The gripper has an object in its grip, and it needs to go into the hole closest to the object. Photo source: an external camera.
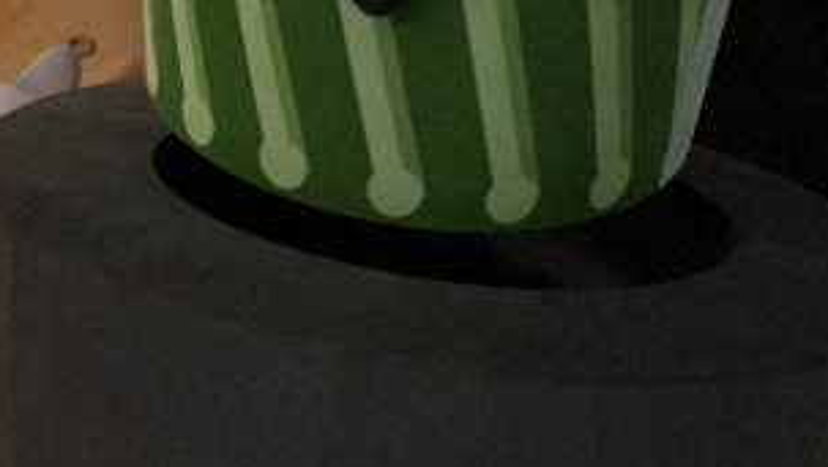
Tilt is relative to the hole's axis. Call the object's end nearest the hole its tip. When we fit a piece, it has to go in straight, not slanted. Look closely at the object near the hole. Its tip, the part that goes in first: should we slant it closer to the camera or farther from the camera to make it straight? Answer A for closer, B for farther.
A
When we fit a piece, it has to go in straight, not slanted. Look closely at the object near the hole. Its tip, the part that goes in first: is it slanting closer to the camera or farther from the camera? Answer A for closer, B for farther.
B
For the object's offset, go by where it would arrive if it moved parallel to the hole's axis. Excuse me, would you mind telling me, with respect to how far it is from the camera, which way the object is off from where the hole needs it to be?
Too far from the camera
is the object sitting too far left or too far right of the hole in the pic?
too far left
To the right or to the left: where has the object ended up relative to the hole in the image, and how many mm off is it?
To the left, 4.7 mm
